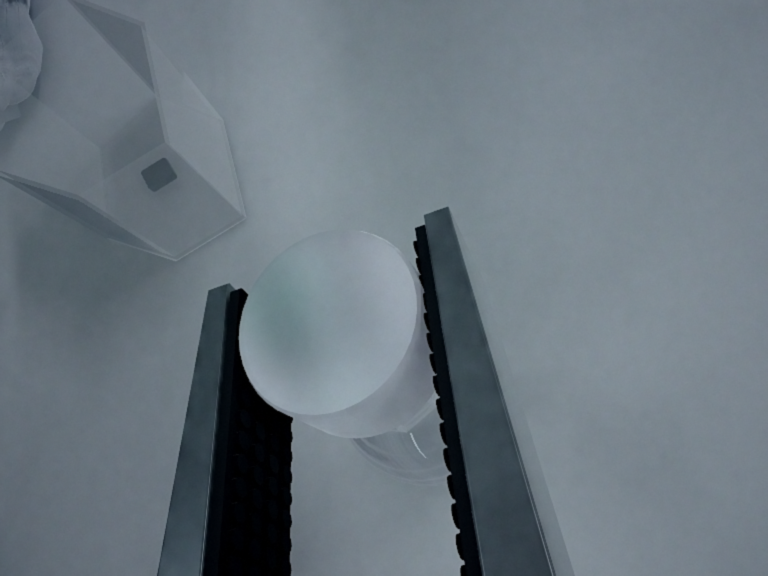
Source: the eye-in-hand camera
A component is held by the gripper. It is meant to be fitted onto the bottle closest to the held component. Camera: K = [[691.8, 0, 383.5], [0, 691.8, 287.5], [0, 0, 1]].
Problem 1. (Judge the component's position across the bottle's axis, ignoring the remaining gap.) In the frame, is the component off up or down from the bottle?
down
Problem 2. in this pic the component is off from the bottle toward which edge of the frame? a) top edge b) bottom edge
b
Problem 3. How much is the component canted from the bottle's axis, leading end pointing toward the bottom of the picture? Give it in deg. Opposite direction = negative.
9
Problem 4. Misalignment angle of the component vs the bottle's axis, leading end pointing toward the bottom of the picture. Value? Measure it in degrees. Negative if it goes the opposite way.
9
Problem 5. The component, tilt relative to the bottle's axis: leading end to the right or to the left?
right
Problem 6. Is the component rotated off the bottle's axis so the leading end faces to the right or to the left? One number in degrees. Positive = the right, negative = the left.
11
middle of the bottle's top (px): [380, 375]
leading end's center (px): [366, 350]
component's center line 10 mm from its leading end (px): [344, 333]
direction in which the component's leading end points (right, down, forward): [0.35, 0.38, 0.86]
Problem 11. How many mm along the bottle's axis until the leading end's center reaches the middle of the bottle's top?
Unclear from nearly end-on: roughly 28 to 46 mm. A side view would help.
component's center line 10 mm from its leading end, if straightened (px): [355, 341]
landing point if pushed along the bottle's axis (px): [398, 378]
